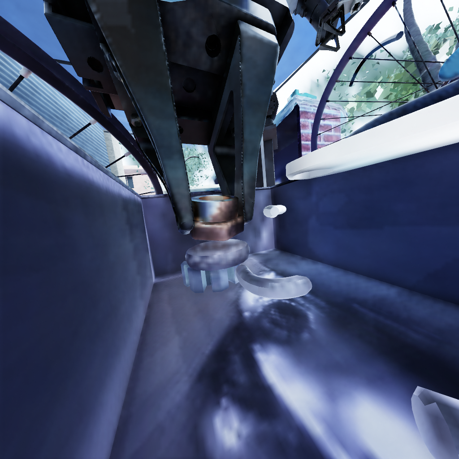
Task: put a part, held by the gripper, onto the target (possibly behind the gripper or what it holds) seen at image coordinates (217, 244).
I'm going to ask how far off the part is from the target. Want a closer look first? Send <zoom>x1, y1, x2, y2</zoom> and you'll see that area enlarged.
<zoom>150, 170, 280, 300</zoom>
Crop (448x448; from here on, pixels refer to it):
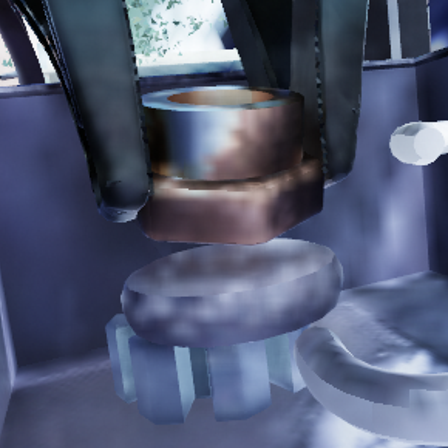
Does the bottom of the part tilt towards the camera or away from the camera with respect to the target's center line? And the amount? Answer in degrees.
14 degrees away
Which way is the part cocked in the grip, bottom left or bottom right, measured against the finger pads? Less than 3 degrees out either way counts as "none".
none
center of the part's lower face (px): (225, 209)
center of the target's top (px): (231, 257)
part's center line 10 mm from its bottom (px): (222, 141)
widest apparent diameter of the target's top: 209 px
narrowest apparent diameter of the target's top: 46 px
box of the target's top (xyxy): [127, 235, 335, 288]
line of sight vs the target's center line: 78 degrees
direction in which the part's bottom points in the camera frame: [0.00, 0.93, 0.36]
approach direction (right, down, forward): [0.11, 0.99, 0.12]
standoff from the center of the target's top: 7.1 mm
